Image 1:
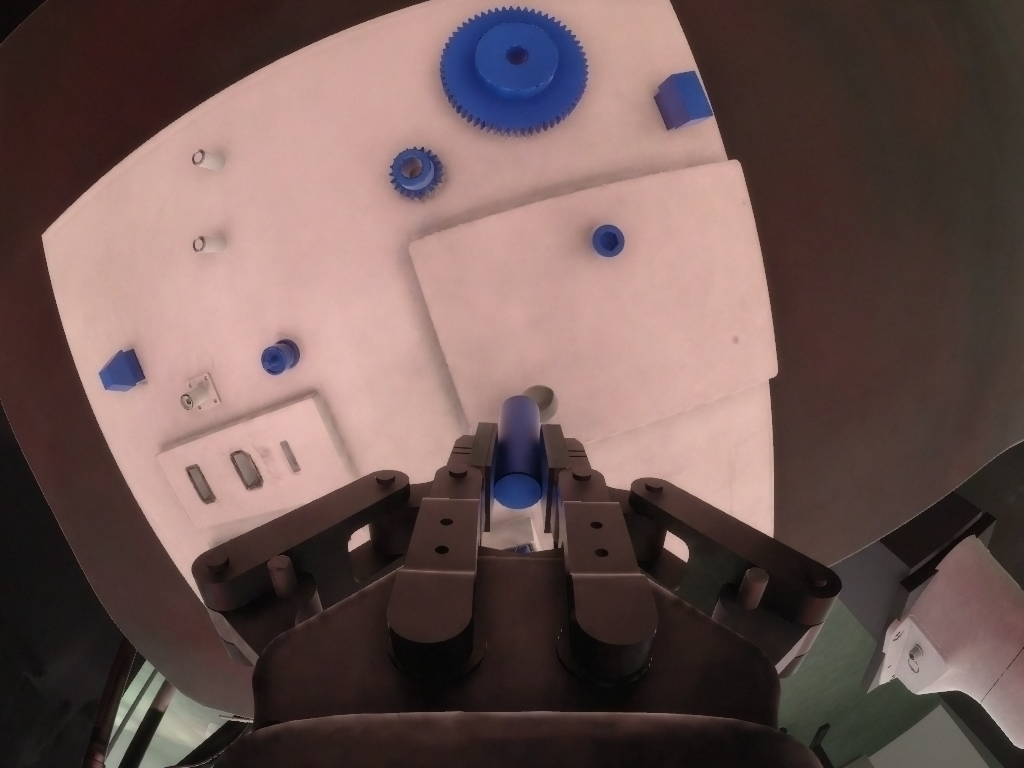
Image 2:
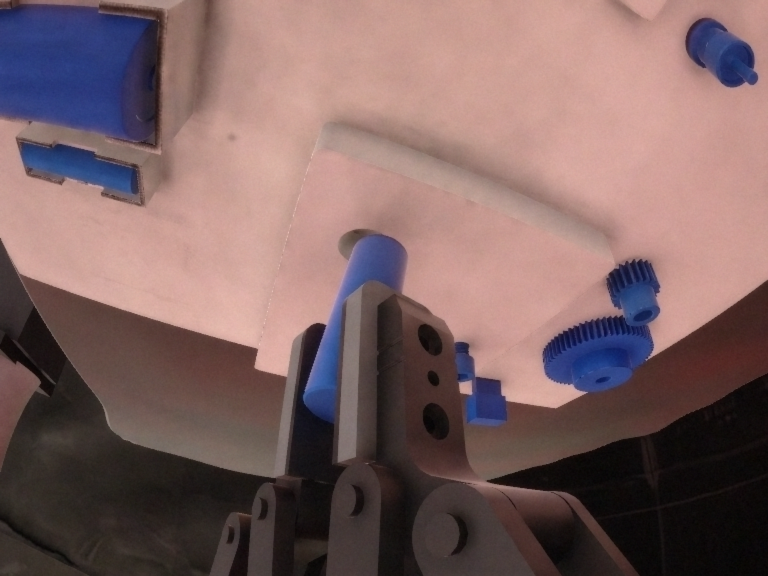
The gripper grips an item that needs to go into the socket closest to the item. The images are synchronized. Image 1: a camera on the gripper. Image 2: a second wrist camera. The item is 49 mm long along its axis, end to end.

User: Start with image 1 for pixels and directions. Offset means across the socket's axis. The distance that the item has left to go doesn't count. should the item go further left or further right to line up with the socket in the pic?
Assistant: further right
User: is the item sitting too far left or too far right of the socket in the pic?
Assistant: too far left
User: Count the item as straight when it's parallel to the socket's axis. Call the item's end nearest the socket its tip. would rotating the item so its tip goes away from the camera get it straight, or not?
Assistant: yes
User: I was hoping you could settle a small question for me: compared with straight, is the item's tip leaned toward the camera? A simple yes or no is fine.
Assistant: Yes
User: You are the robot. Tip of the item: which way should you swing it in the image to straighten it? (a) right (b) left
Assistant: b
